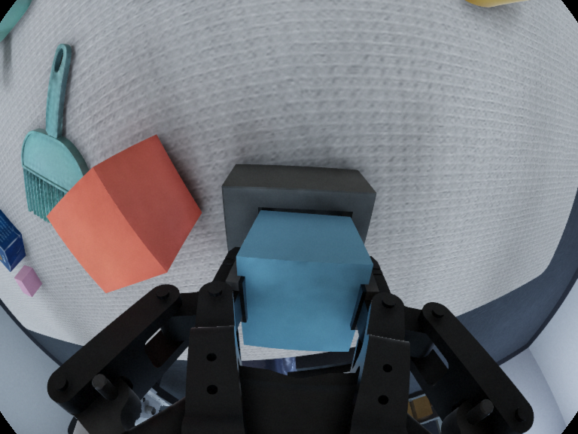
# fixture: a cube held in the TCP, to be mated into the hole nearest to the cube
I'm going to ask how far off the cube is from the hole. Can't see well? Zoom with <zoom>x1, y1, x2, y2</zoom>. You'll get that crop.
<zoom>220, 150, 410, 340</zoom>
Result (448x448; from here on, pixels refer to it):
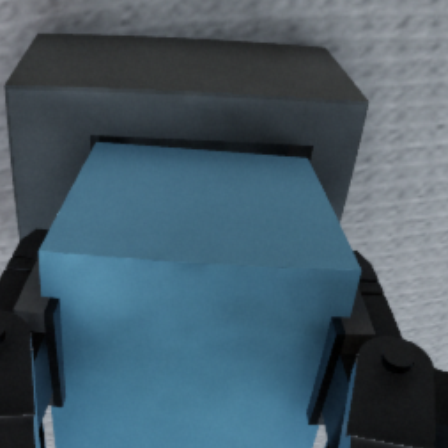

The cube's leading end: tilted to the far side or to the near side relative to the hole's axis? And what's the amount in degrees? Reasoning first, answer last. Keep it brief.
If it were straight, the cube would be seen about 39° from end-on
It's seen about 29° from end-on
Its tail end leans 39 - 29 = 10° to the near side, so its leading end points to the far side
So: 10° to the far side

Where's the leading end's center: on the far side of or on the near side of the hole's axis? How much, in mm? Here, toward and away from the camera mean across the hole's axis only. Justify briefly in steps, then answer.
Leading end at [194, 245], hole at [195, 232]
Gap along the axis ≈ 6.3 mm
Pushed straight in, it lands at [193, 230]
Its miss has a component of 2.5 px to the near side
Scale that way ≈ 3.09 px/mm
Offset = 2.5 / 3.09 = 0.8 mm
So: 0.8 mm to the near side

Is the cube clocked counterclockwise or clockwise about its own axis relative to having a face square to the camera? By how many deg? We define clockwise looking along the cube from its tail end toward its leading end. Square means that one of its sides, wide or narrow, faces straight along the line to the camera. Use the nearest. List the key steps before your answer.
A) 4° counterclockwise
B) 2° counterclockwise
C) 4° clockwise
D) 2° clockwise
Across its leading end, its midline runs from [95, 237] to [293, 251]
Square to the camera, that would run from [95, 240] to [294, 247]
So it's rolled about 2° clockwise
So: D

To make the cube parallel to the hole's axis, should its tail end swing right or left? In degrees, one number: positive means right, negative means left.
3

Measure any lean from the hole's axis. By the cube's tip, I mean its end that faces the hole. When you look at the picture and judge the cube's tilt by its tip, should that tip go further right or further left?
The tip should go further left.

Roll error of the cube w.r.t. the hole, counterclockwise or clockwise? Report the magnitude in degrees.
0°
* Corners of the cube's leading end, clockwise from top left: [95, 141], [308, 156], [278, 330], [96, 318]
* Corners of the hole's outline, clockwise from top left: [89, 135], [314, 144], [278, 307], [94, 303]
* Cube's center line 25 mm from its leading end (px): [192, 302]
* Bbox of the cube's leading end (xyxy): [95, 141, 308, 330]
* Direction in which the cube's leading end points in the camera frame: [0.07, -0.34, 0.94]
